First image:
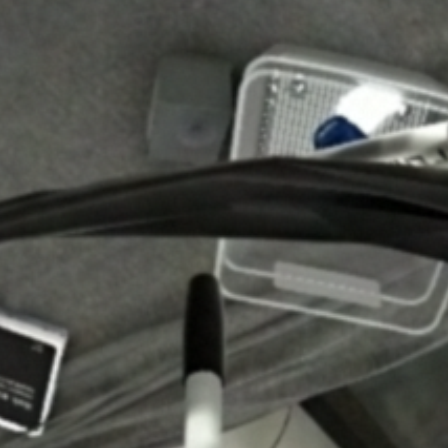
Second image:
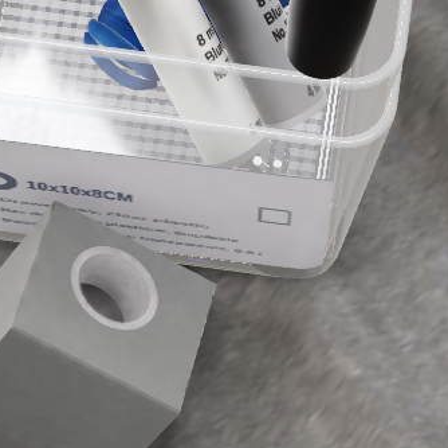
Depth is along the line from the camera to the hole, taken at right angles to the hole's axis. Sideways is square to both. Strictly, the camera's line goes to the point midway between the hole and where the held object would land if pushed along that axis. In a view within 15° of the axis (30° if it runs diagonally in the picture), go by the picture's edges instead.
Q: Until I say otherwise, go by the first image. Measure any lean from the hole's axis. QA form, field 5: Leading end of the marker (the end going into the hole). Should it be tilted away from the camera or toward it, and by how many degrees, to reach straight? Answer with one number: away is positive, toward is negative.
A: -20°

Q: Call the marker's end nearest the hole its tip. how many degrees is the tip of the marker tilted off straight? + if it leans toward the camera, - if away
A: -20°

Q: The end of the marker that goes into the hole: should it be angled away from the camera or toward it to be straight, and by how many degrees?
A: Toward the camera, 20°

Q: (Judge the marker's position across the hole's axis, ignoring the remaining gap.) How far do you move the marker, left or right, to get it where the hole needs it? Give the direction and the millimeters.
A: 2.9 mm left

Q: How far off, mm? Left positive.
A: -2.9 mm

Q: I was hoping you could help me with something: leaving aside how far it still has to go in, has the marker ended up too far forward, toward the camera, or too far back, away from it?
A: back

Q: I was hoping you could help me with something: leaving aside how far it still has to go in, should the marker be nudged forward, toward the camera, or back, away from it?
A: forward
